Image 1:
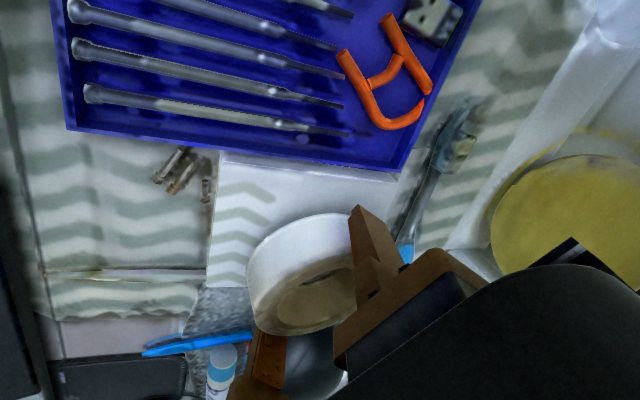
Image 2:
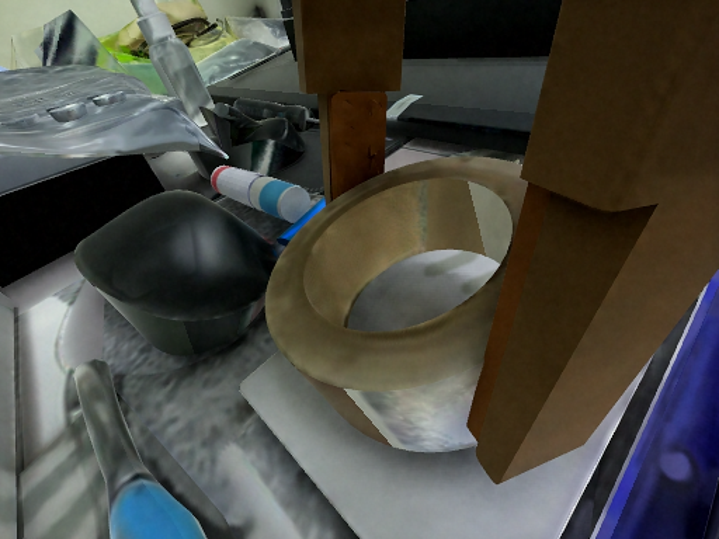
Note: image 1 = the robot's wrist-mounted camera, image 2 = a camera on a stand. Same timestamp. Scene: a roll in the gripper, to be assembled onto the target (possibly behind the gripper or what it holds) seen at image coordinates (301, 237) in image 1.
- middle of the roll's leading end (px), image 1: [309, 258]
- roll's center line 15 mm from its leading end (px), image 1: [321, 289]
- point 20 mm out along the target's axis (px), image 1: [312, 270]
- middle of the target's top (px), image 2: [445, 345]
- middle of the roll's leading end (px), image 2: [428, 311]
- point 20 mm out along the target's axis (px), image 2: [437, 281]
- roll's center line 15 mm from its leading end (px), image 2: [404, 259]
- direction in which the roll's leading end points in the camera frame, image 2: [0.39, 0.69, 0.61]
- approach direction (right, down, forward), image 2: [0.22, 0.73, 0.64]
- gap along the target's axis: 11.5 mm
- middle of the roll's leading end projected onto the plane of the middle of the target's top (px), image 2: [433, 345]
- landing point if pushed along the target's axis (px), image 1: [303, 240]

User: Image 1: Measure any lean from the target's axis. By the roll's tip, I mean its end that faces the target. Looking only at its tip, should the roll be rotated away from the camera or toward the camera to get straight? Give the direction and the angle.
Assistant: Away from the camera, 9.6°

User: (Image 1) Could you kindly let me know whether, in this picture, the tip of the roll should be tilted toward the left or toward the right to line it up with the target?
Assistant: The tip should be tilted toward the right.

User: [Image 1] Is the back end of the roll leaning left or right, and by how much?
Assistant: Right, 2.9°

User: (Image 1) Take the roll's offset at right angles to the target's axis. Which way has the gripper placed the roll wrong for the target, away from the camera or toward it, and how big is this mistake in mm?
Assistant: Away from the camera, 2.6 mm.

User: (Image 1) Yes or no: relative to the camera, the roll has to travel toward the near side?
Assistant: Yes
